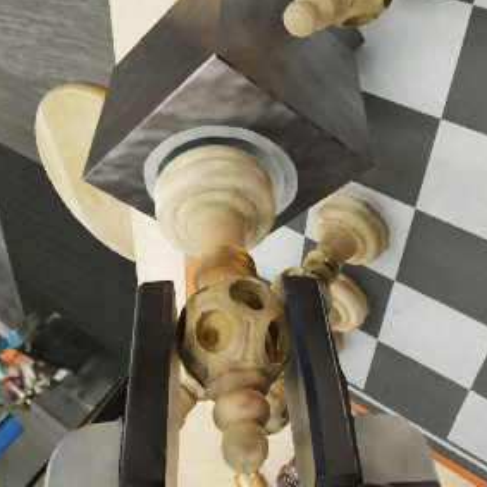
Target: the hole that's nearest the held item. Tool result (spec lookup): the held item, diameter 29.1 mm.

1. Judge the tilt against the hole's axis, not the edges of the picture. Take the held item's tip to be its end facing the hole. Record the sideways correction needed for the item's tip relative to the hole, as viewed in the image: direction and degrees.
Right, 7°

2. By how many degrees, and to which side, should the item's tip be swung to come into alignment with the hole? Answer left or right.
7 degrees, right

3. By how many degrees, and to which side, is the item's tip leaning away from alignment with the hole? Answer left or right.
7 degrees, left

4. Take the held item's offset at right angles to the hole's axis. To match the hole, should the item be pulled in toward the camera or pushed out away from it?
Pushed out

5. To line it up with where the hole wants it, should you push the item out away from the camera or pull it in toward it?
Push out

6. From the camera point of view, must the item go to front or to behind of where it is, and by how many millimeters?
To behind, 4.0 mm

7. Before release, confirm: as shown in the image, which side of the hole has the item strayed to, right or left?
Left

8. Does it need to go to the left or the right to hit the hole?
right

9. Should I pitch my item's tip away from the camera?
No.

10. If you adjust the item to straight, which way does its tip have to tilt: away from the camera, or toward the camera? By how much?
Toward the camera, 10 degrees
